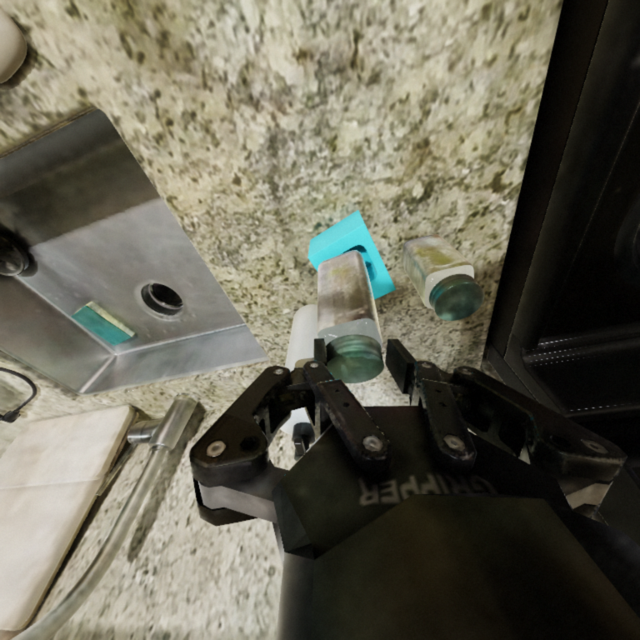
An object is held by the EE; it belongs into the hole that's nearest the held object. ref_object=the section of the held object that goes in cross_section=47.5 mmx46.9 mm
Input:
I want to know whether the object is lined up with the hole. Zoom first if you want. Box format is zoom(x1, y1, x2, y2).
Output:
zoom(250, 200, 500, 450)
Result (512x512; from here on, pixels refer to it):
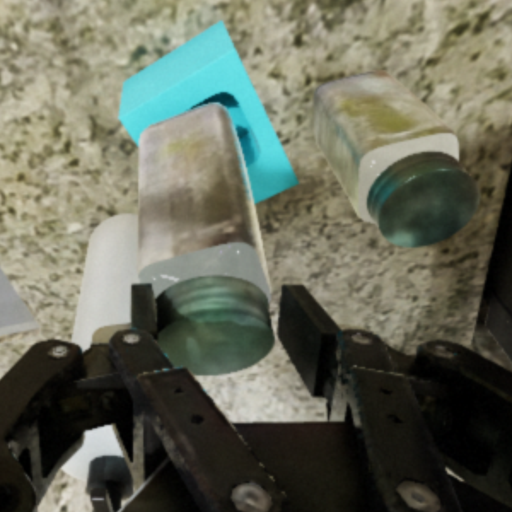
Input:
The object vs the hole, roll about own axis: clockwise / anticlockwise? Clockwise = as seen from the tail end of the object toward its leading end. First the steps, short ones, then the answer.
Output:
Across its leading end, its midline runs from [151, 162] to [235, 133]
Matched to the hole, that would run from [155, 166] to [233, 127]
So it's rolled about 9° clockwise
Answer: clockwise
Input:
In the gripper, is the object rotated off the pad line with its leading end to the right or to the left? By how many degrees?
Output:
0°
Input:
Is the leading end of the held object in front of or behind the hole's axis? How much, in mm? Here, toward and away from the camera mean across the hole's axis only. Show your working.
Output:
Leading end at [192, 148], hole at [208, 144]
Gap along the axis ≈ 16.6 mm
Pushed straight in, it lands at [190, 133]
Its miss has a component of 14.3 px toward the viewer
Scale that way ≈ 1.65 px/mm
Offset = 14.3 / 1.65 = 8.7 mm
Answer: 8.7 mm in front
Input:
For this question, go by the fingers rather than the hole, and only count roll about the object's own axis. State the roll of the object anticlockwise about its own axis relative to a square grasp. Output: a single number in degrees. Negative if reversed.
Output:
24
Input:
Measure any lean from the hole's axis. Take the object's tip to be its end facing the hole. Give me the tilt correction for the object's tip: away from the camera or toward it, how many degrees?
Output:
Away from the camera, 9°
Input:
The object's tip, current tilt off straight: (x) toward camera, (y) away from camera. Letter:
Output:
x
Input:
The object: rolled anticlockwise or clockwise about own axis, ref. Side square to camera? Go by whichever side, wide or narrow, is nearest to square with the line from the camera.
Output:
anticlockwise
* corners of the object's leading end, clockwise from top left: [135, 128], [223, 95], [245, 166], [166, 191]
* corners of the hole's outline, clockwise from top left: [148, 131], [229, 85], [266, 157], [190, 195]
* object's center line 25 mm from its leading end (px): [197, 179]
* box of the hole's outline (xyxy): [148, 85, 266, 195]
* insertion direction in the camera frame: [0.02, -0.63, 0.77]
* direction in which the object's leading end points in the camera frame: [-0.01, -0.74, 0.67]
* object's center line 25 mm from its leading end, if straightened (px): [196, 172]
